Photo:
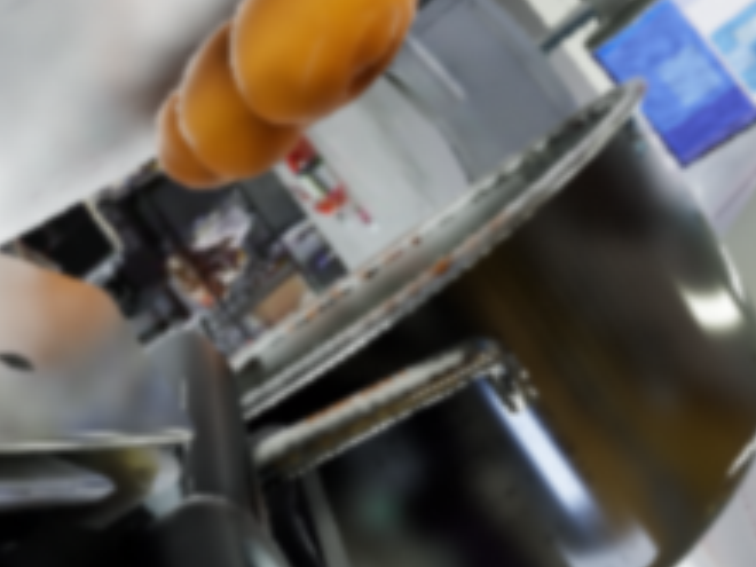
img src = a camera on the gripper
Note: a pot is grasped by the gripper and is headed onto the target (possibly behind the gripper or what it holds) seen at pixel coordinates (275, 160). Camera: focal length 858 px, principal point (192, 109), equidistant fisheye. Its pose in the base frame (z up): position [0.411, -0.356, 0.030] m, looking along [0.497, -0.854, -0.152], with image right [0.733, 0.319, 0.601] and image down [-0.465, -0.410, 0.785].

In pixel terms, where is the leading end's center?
(358, 283)
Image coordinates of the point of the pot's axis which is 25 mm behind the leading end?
(432, 386)
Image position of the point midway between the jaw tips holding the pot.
(192, 433)
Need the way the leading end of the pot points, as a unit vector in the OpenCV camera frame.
[-0.57, -0.80, 0.22]
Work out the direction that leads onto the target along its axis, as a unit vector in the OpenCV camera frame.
[-0.60, -0.78, 0.15]
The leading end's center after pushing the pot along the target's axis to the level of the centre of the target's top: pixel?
(269, 167)
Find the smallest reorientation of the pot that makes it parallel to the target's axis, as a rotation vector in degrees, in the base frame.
[2, 4, 0]
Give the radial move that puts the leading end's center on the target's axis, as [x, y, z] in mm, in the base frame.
[-4.1, 9.5, 0.0]
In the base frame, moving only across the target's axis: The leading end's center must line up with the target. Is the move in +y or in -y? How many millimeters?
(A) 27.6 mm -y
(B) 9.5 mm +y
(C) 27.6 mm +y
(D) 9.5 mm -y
B
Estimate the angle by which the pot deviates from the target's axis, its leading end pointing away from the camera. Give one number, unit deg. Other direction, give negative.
4
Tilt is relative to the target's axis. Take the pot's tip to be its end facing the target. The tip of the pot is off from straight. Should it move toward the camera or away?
toward
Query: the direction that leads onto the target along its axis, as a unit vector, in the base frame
[0.00, 0.00, -1.00]
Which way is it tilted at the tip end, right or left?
right
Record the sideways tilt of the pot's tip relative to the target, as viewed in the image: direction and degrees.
Right, 2°
